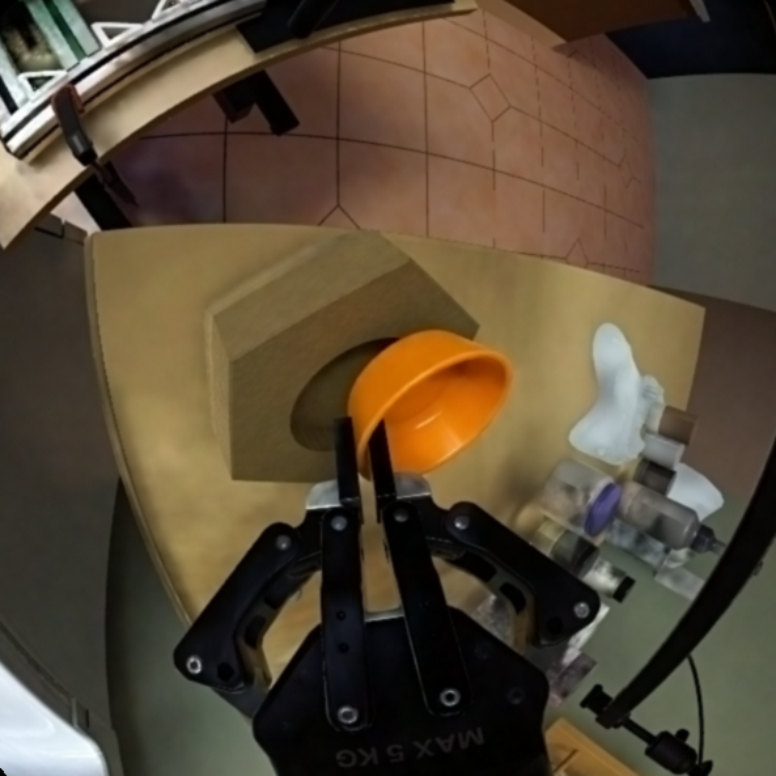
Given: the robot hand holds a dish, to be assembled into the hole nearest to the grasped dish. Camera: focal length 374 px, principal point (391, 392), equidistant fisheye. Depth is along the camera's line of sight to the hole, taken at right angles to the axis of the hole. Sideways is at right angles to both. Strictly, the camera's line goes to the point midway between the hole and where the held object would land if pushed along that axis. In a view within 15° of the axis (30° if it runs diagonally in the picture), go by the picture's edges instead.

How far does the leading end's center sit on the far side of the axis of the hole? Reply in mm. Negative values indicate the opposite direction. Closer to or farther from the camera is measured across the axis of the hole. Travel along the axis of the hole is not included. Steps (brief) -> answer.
Leading end at (407, 383), hole at (361, 400)
Gap along the axis ≈ 10.6 mm
Pushed straight in, it lands at (394, 367)
Its miss has a component of 5.2 px towards the camera
Scale that way ≈ 1.17 px/mm
Offset = 5.2 / 1.17 = 4.4 mm
So: -4.4
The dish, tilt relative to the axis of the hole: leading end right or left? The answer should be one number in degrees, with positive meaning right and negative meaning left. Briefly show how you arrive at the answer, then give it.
Leading end at (407, 383)
20 mm back along its center line: (431, 413)
If it were straight, that would be at (433, 413)
The difference has a component of 1.6 px left
At about 2.35 px/mm, that's 1.6 / 2.35 = 0.7 mm
Its back end leans asin(0.7 / 20) = 2° that way, so its leading end points right
So: 2
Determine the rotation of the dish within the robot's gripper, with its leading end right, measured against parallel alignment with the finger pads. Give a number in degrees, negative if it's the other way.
-21
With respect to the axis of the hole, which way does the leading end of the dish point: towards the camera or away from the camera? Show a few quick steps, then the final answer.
If it were straight, the dish would be seen about 59° from end-on
It's seen about 56° from end-on
Its back end leans 59 - 56 = 3° towards the camera, so its leading end points away from the camera
So: Away
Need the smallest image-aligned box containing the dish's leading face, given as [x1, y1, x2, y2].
[346, 327, 460, 429]
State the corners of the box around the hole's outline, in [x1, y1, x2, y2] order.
[290, 337, 424, 451]
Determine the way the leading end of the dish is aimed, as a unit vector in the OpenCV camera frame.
[-0.49, -0.67, 0.56]
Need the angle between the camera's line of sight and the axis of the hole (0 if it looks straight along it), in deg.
57
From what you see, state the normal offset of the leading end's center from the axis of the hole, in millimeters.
22.1
